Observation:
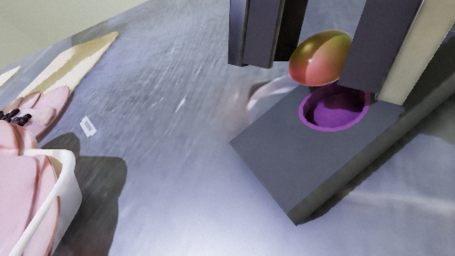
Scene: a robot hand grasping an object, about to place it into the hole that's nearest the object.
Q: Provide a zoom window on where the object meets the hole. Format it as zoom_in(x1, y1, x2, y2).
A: zoom_in(270, 20, 410, 160)
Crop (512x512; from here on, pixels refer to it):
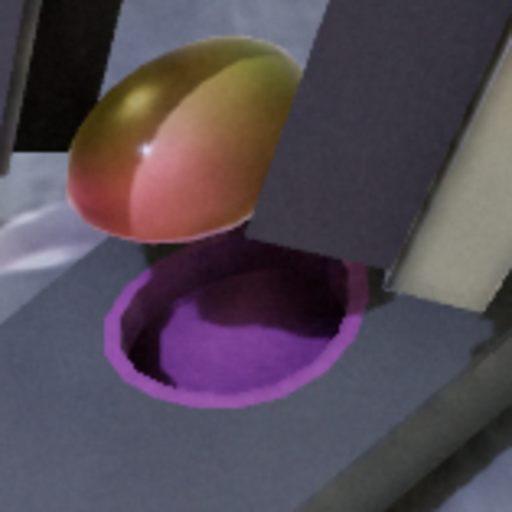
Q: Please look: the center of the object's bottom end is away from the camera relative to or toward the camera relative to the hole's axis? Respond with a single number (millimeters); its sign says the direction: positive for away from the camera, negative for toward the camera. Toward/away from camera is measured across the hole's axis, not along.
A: 1
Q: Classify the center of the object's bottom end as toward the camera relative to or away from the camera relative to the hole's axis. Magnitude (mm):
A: 1 mm away
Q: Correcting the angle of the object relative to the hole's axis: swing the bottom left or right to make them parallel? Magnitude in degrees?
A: 2° right
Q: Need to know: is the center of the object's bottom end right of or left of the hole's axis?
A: left
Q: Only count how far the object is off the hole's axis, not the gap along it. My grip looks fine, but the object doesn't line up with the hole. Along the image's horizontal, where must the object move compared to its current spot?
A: To the right of it.
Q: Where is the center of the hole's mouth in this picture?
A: [230, 306]
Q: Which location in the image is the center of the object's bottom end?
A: [189, 169]
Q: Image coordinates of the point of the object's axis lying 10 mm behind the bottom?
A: [181, 63]
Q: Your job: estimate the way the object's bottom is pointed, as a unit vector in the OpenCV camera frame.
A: [0.38, 0.59, 0.71]
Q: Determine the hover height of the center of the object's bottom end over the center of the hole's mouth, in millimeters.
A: 18
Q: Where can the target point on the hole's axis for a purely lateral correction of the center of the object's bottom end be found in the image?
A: [219, 168]
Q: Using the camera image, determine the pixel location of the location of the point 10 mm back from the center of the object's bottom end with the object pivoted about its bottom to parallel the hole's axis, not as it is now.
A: [178, 67]
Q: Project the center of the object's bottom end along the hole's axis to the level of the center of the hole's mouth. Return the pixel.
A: [205, 304]
